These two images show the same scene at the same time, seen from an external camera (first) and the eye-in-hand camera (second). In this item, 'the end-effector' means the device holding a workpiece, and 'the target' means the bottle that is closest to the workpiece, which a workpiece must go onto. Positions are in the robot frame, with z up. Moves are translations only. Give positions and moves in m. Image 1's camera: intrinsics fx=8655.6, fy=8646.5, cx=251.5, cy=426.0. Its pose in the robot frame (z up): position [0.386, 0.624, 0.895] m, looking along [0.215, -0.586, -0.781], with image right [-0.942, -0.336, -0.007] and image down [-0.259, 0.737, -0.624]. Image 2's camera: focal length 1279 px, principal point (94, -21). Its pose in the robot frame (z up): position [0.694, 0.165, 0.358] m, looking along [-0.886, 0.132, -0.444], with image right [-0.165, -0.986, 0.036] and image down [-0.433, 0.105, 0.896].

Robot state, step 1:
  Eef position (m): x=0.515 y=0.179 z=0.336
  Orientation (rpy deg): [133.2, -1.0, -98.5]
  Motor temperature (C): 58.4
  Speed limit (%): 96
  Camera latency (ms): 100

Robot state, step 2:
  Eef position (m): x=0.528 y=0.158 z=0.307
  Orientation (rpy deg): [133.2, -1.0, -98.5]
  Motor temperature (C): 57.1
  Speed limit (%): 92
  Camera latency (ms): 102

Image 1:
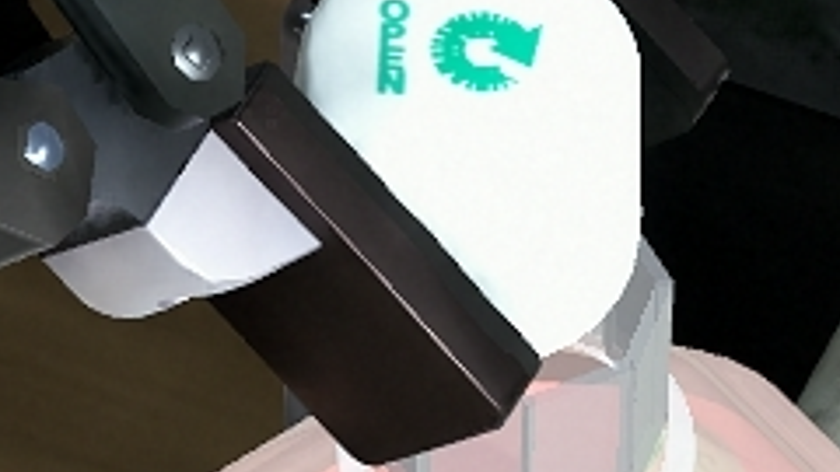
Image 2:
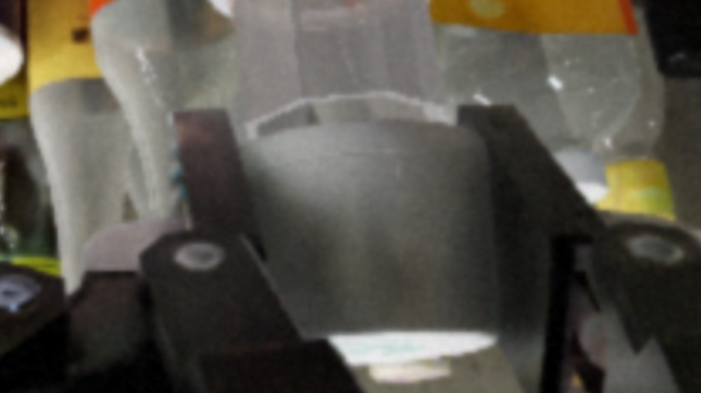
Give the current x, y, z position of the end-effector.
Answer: x=0.528 y=0.158 z=0.307

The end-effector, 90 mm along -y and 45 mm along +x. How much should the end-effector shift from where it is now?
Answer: x=0.045 y=-0.090 z=0.000
